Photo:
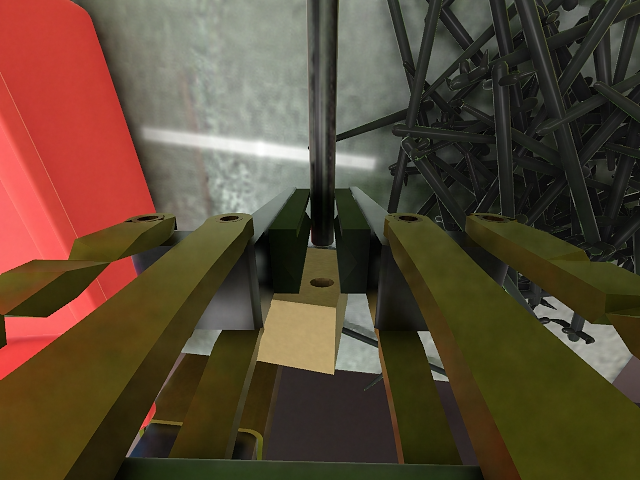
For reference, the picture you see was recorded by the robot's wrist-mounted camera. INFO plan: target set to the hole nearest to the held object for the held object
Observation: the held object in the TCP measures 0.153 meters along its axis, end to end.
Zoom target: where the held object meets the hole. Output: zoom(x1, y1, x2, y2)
zoom(250, 180, 400, 330)
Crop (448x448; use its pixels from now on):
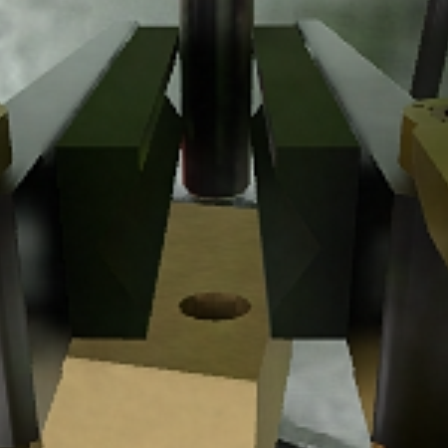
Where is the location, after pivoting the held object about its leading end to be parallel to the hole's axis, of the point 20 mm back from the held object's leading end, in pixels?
(217, 86)
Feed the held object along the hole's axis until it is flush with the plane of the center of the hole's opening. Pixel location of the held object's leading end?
(215, 309)
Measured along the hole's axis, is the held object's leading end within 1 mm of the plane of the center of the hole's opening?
No
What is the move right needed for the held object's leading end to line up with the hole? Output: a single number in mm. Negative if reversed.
-0.1
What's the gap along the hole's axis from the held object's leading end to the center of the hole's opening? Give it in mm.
25.3 mm
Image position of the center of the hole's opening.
(214, 305)
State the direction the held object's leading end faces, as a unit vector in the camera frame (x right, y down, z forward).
[0.00, 0.91, 0.41]
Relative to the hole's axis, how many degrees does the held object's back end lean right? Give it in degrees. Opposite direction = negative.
0
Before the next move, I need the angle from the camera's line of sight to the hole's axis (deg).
60
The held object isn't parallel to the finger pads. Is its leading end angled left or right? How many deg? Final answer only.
0 degrees
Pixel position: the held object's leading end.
(216, 191)
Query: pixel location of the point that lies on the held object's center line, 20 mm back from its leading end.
(216, 87)
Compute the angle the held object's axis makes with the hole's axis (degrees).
3
